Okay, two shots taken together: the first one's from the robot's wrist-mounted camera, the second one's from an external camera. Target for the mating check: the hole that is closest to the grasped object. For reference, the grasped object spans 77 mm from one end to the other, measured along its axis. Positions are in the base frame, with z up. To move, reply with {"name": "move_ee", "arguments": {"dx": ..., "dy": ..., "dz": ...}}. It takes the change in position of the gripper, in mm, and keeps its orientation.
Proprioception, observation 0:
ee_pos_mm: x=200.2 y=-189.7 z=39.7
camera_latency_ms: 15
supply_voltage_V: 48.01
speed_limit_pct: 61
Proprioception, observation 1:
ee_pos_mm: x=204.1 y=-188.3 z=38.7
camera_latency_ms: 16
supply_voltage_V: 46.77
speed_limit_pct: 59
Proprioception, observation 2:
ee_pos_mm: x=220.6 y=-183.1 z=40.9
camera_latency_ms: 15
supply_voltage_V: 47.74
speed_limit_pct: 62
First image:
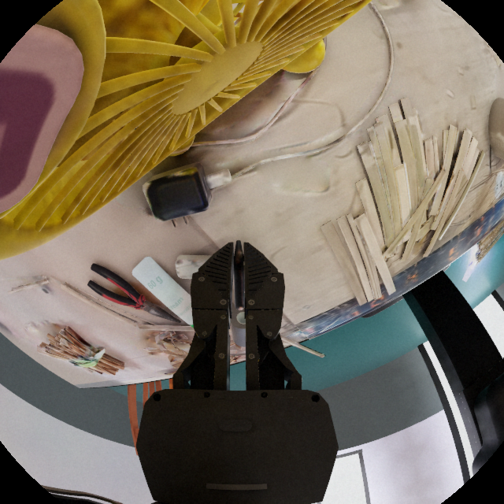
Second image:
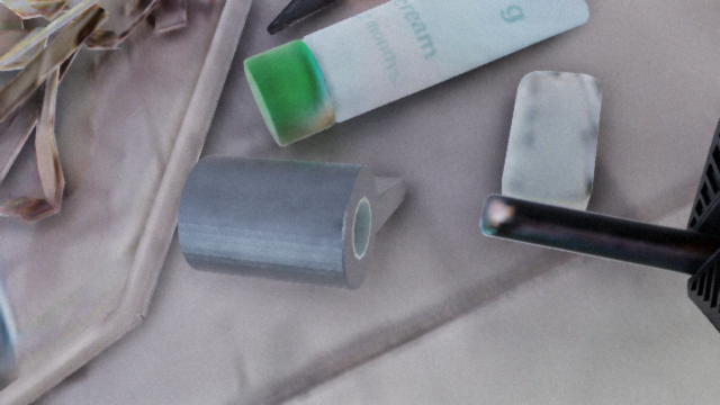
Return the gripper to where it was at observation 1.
{"name": "move_ee", "arguments": {"dx": -16.5, "dy": -5.2, "dz": -2.2}}
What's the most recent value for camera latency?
15 ms
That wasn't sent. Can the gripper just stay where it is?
{"name": "move_ee", "arguments": {"dx": 0.0, "dy": 0.0, "dz": 0.0}}
